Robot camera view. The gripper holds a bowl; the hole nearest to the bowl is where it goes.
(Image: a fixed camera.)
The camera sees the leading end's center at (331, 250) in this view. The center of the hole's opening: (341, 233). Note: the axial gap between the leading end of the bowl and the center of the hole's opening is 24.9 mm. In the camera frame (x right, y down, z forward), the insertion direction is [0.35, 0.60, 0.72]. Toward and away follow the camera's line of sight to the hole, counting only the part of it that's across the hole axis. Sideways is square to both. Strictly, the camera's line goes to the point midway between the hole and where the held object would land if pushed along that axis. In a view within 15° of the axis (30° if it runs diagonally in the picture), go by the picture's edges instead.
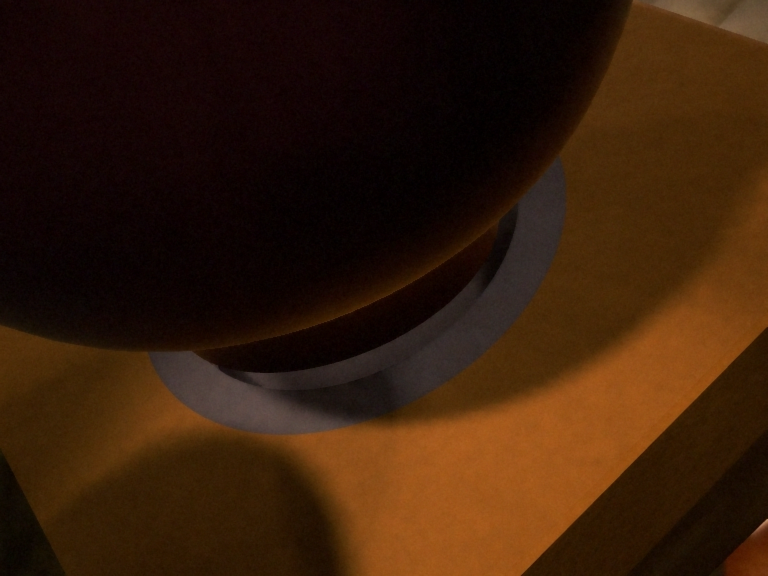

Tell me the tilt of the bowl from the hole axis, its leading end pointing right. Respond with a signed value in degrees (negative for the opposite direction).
-8
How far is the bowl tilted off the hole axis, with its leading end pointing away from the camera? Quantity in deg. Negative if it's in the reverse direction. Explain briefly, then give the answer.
Leading end at (331, 250)
30 mm back along its center line: (255, 72)
If it were straight, that would be at (238, 102)
The difference has a component of 21.1 px away from the camera
At about 4.18 px/mm, that's 21.1 / 4.18 = 5.0 mm
Its rear end leans asin(5.0 / 30) = 10° that way, so its leading end points toward the camera
=> -10
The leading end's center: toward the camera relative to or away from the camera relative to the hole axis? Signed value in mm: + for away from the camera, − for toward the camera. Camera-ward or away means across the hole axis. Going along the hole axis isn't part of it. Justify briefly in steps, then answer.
Leading end at (331, 250), hole at (341, 233)
Gap along the axis ≈ 24.9 mm
Pushed straight in, it lands at (389, 341)
Its miss has a component of 116.6 px toward the camera
Scale that way ≈ 3.93 px/mm
Offset = 116.6 / 3.93 = 29.7 mm
=> -29.7
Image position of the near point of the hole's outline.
(416, 352)
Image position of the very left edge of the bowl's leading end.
(173, 324)
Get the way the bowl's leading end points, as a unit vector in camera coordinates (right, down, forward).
[0.30, 0.75, 0.59]
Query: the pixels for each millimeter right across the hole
5.2
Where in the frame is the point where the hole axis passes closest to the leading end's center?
(285, 142)
